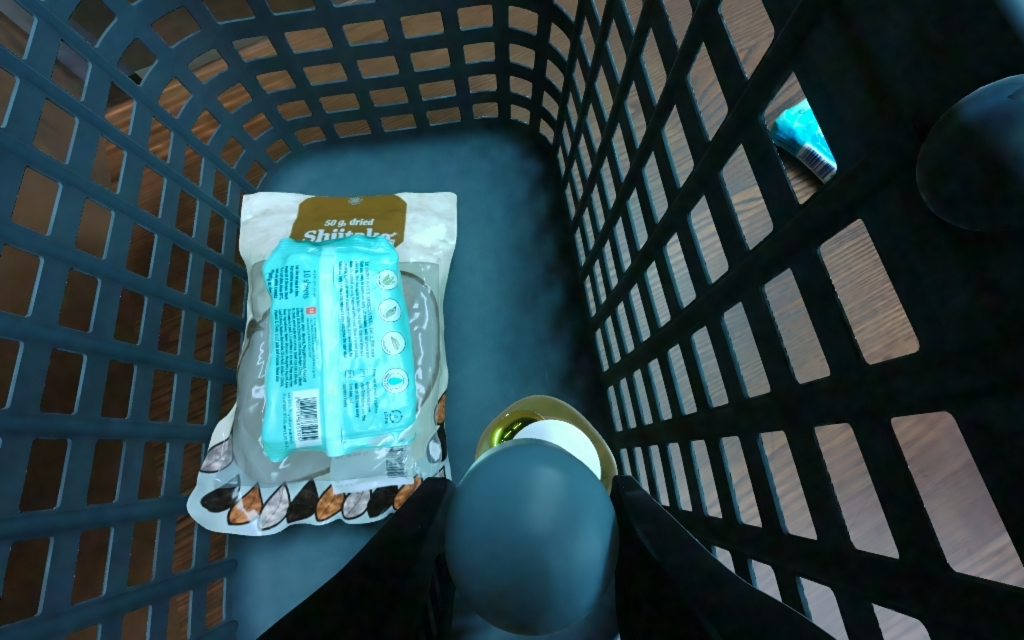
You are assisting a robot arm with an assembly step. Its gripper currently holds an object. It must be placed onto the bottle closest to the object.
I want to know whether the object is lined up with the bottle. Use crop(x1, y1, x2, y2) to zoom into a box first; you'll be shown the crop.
crop(410, 340, 710, 640)
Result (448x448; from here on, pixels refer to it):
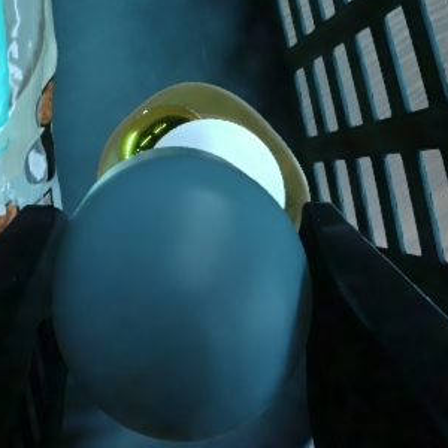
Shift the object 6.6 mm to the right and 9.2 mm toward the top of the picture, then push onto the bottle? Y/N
No. Swing the object's rear end 2 deg to the left and 5 deg toward the top of the picture, pivoting on its leading end. Then make that move, and slide it straight on.
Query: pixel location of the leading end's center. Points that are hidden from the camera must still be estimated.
(175, 258)
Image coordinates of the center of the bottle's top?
(210, 193)
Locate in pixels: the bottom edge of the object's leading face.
(176, 381)
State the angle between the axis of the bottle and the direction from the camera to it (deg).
3 deg
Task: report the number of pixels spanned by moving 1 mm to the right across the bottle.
5.3
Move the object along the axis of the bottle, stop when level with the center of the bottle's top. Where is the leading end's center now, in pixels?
(176, 246)
